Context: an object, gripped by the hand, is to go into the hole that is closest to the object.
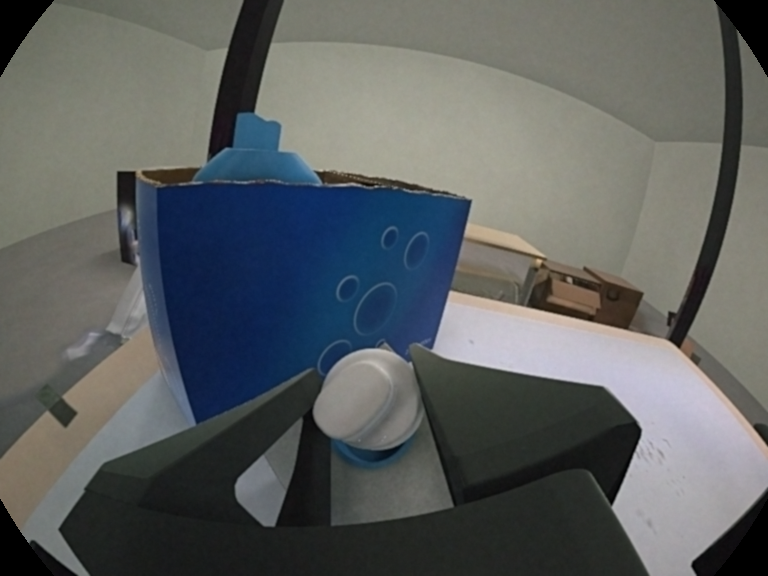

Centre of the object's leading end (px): (377, 403)
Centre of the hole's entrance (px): (369, 422)
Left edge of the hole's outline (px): (330, 422)
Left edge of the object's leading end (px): (333, 404)
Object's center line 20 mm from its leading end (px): (363, 392)
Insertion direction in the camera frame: [0.19, 0.54, 0.82]
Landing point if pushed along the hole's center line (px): (389, 414)
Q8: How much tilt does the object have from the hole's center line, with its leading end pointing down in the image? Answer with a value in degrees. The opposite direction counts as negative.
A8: -2
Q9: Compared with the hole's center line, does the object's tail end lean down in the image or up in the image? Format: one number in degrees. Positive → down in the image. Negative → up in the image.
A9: 2
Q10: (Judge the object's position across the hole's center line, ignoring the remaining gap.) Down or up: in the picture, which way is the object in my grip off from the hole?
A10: up
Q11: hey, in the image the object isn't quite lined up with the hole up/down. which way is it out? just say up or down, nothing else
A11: up
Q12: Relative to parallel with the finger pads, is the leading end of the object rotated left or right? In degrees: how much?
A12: 0 degrees
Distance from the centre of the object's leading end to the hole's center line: 9.7 mm
